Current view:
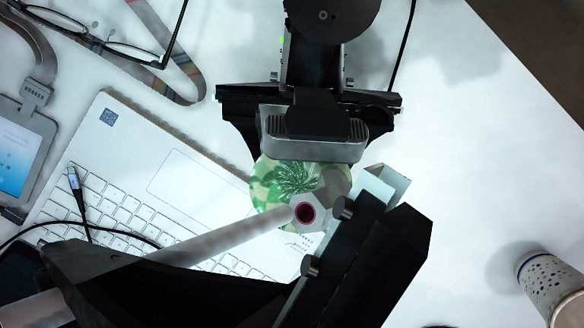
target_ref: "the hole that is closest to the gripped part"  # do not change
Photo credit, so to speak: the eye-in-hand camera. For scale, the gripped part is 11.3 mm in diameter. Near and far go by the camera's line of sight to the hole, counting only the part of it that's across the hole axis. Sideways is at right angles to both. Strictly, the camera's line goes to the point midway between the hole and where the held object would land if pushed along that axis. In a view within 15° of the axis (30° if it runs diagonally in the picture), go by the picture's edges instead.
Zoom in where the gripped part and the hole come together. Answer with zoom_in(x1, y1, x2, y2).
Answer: zoom_in(240, 150, 340, 250)
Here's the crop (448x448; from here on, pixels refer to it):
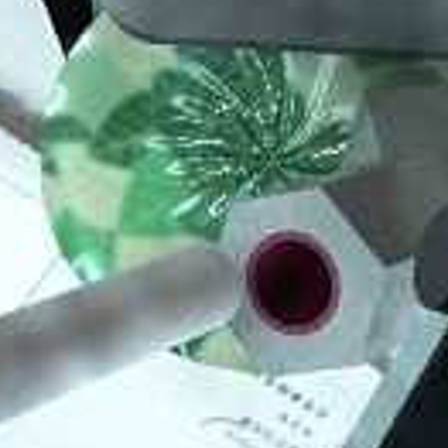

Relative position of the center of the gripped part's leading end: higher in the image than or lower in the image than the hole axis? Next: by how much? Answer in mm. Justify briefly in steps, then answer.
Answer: Leading end at [203, 286], hole at [292, 283]
Gap along the axis ≈ 28.2 mm
Pushed straight in, it lands at [298, 251]
Its miss has a component of 27.5 px up in the image
Scale that way ≈ 6.82 px/mm
Offset = 27.5 / 6.82 = 4.0 mm
So: higher, 4.0 mm

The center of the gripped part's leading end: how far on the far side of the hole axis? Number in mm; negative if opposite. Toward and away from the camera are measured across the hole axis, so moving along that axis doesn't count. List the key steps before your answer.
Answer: Leading end at [203, 286], hole at [292, 283]
Gap along the axis ≈ 28.2 mm
Pushed straight in, it lands at [298, 251]
Its miss has a component of 16.8 px toward the camera
Scale that way ≈ 5.93 px/mm
Offset = 16.8 / 5.93 = 2.8 mm
So: -2.8

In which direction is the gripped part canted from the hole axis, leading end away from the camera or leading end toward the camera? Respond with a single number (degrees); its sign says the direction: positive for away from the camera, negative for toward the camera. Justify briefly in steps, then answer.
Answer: If it were straight, the gripped part would be seen about 32° from end-on
It's seen about 33° from end-on
Its rear end leans 33 - 32 = 1° away from the camera, so its leading end points toward the camera
So: -1

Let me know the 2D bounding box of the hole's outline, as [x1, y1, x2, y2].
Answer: [254, 240, 331, 326]

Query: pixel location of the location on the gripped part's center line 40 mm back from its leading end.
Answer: [28, 357]

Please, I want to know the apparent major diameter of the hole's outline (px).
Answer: 88 px

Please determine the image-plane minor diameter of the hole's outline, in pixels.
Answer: 76 px

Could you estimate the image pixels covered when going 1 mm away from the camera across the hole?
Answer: 5.9

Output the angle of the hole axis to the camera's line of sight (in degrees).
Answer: 29°

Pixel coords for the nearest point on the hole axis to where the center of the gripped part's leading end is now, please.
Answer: [197, 320]
